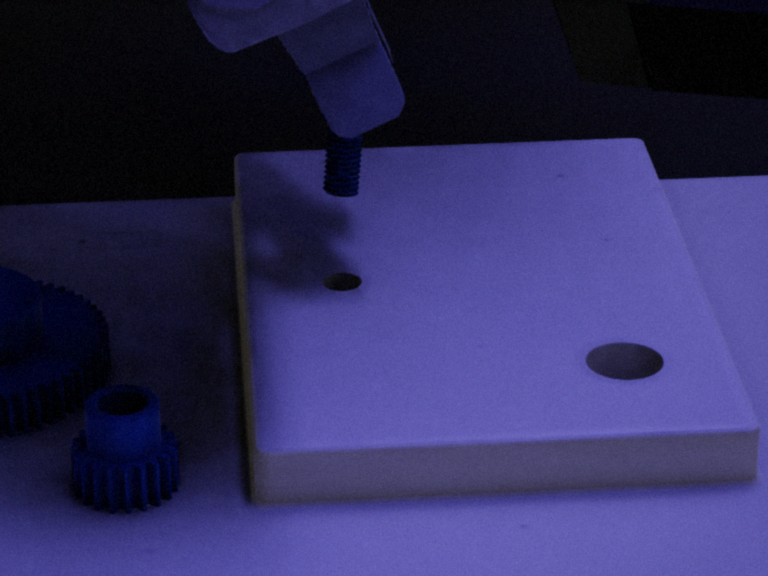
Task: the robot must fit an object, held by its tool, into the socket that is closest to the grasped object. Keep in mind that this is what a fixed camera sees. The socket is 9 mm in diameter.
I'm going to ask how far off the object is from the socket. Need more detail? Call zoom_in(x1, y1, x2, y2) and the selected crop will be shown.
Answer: zoom_in(210, 90, 480, 360)
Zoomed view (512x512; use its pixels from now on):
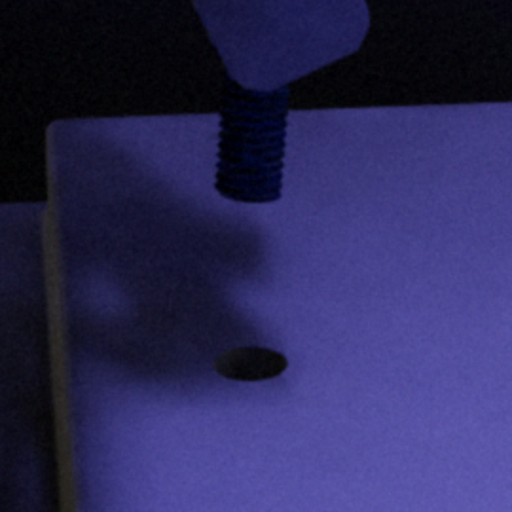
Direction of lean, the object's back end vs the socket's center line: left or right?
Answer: right
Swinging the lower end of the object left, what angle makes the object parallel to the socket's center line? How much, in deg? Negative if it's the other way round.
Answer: -5
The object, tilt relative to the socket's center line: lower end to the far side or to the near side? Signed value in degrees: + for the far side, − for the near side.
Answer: -8
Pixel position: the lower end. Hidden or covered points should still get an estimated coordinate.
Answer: (247, 193)
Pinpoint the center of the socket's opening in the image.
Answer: (250, 363)
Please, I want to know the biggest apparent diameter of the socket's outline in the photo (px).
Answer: 74
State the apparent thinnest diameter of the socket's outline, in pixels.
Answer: 33
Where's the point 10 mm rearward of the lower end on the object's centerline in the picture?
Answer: (254, 113)
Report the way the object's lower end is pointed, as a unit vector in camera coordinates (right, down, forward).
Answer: [-0.09, 0.94, 0.32]
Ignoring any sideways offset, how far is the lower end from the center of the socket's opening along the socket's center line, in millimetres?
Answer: 22.6 mm
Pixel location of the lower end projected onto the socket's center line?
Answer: (247, 195)
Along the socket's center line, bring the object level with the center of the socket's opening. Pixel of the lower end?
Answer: (249, 360)
